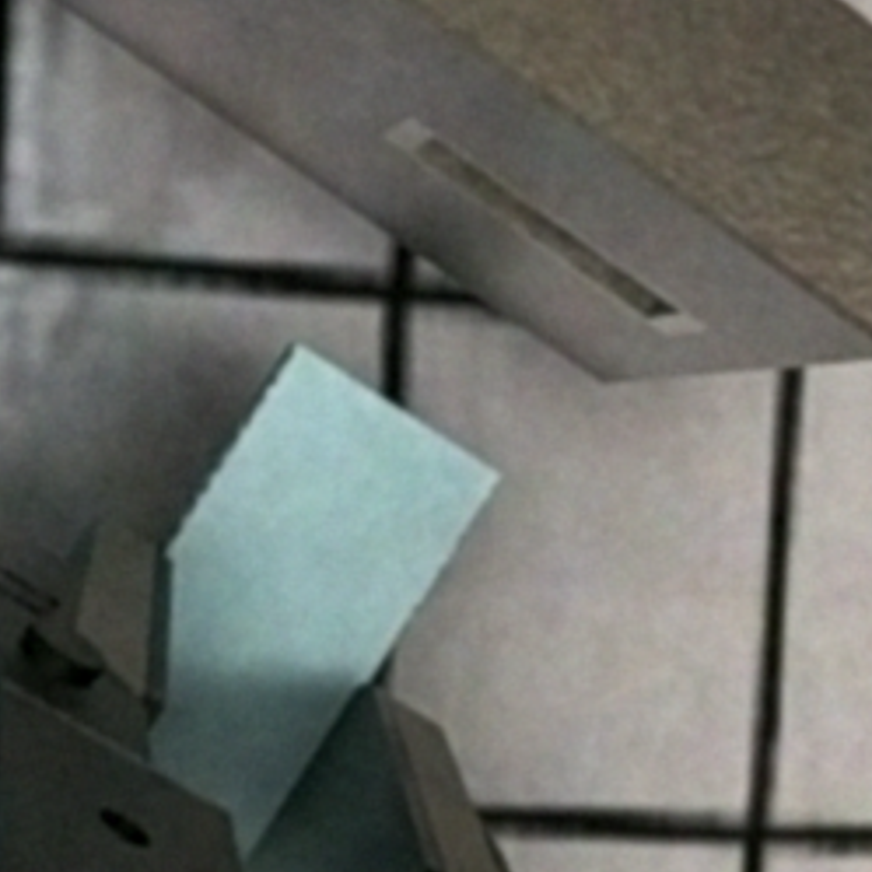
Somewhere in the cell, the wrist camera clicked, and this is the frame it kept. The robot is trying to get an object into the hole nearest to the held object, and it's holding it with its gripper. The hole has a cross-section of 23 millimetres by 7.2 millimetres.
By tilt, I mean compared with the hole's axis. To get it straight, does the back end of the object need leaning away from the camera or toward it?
Toward the camera
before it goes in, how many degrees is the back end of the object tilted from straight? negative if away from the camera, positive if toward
-6°
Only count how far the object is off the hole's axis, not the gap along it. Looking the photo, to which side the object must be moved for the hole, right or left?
Right
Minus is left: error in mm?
-2.1 mm
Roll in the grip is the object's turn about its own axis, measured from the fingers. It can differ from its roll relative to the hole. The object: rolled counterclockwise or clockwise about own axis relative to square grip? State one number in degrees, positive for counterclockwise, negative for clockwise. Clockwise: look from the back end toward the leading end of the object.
-2
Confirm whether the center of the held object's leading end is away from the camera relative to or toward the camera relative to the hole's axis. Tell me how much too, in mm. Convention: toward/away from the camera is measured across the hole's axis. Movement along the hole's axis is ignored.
Away, 5.3 mm
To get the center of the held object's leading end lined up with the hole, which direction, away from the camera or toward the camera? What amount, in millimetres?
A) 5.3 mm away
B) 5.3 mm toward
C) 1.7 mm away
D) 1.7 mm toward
B
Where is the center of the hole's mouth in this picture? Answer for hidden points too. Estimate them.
(543, 230)
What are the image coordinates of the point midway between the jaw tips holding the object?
(196, 753)
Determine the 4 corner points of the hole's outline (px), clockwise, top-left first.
(407, 150), (433, 136), (683, 312), (646, 318)
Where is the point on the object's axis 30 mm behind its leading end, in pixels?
(190, 732)
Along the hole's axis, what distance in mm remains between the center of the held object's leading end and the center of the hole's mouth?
16.6 mm
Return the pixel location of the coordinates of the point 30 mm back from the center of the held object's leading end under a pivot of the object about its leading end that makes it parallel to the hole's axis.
(187, 734)
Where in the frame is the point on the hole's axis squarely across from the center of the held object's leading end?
(426, 414)
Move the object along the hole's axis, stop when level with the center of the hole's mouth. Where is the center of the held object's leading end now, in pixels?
(510, 231)
